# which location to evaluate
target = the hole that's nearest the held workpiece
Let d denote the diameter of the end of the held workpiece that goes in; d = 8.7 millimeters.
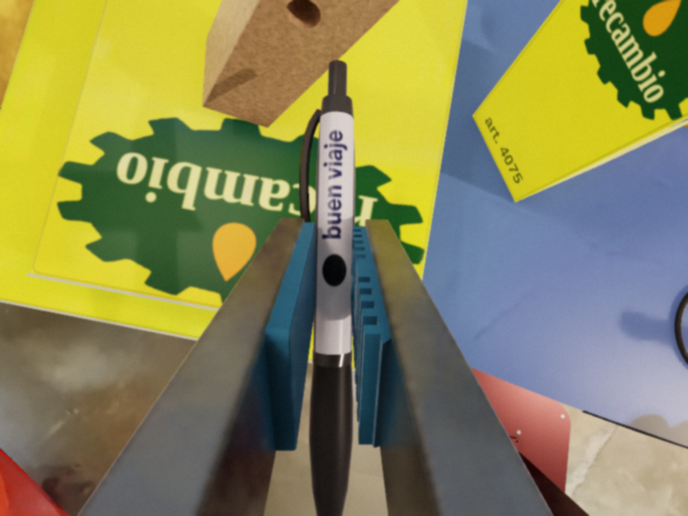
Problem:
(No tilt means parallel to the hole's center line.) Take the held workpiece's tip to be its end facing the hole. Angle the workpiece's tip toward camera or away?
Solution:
away
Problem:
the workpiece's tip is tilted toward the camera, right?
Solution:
yes
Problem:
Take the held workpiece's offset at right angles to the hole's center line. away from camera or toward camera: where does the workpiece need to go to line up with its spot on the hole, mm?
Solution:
toward camera, 2 mm
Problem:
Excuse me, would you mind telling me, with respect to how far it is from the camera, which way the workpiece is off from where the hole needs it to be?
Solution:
Too far from the camera
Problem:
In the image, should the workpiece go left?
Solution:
Yes
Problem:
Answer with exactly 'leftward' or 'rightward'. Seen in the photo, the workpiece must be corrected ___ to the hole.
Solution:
leftward
